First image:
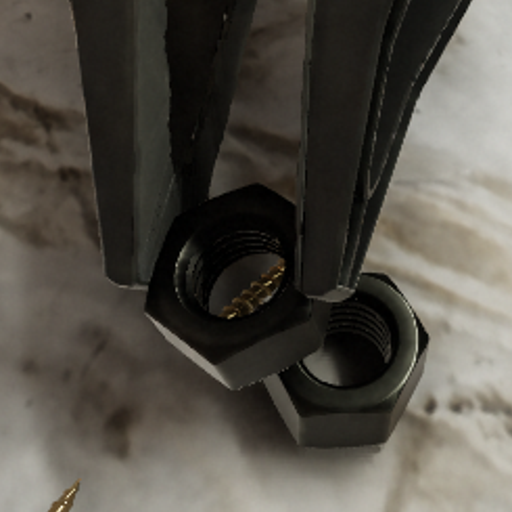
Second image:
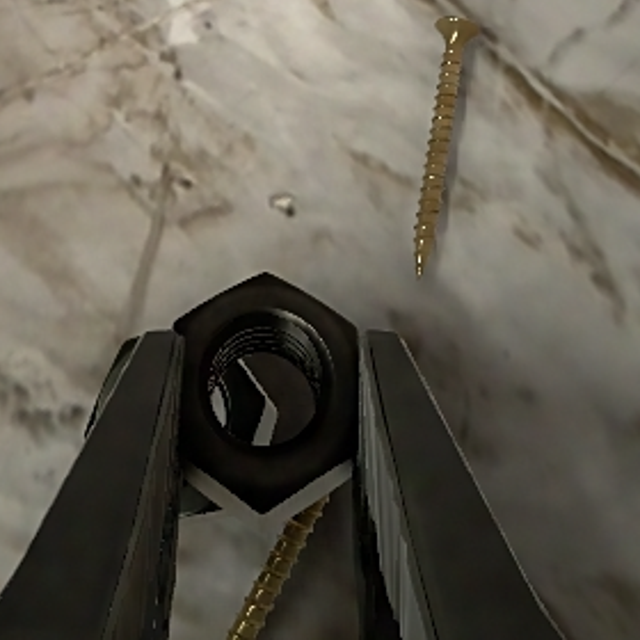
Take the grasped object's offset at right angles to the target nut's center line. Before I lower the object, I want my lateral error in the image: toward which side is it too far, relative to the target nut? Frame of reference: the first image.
The left.

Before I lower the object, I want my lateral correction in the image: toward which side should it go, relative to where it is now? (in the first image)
The right.

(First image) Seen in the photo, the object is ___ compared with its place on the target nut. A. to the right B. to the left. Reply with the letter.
B

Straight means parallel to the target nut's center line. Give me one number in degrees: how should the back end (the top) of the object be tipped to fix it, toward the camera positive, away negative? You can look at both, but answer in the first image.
-6°

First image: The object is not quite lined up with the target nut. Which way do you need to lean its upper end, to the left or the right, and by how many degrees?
To the right, 10°

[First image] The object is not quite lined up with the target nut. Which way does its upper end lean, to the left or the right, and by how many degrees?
To the left, 10°

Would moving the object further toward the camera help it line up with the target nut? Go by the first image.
Yes

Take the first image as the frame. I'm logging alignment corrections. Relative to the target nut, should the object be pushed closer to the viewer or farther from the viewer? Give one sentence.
It should be pushed closer to the viewer.
